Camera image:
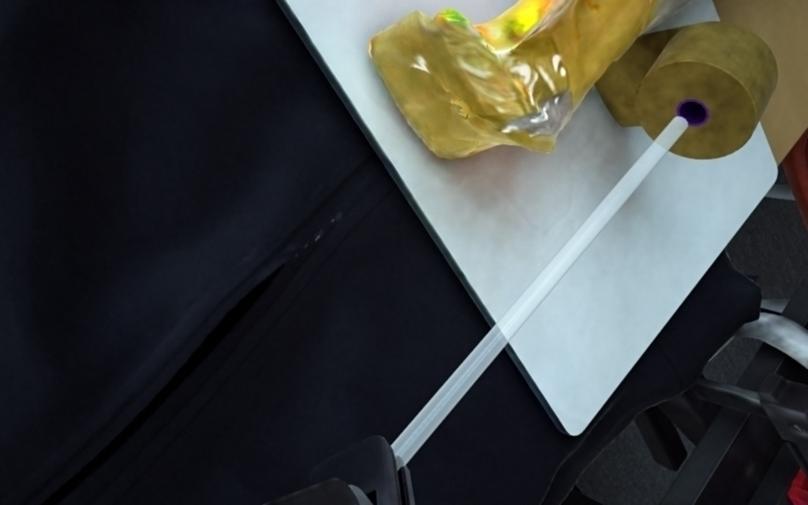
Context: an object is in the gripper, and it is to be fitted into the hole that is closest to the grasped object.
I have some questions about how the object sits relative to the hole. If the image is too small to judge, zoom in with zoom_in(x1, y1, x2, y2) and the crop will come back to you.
zoom_in(630, 70, 730, 170)
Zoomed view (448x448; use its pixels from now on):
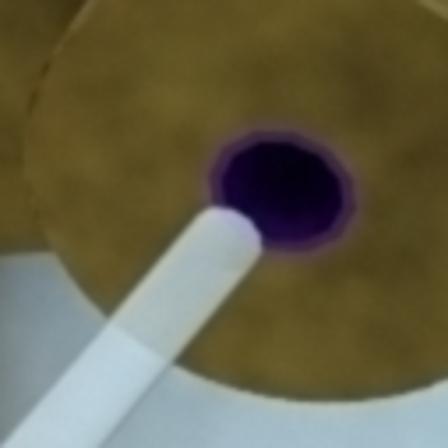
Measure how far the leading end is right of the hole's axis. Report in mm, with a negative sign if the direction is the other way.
-1.9
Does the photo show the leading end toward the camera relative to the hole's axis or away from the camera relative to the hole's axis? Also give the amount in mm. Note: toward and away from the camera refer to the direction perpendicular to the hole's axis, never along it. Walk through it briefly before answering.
Leading end at [225, 239], hole at [281, 192]
Gap along the axis ≈ 6.1 mm
Pushed straight in, it lands at [251, 195]
Its miss has a component of 16.1 px away from the camera
Scale that way ≈ 10.25 px/mm
Offset = 16.1 / 10.25 = 1.6 mm
Answer: 1.6 mm away
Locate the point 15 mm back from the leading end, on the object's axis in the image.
[139, 342]
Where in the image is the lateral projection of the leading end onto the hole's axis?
[255, 236]
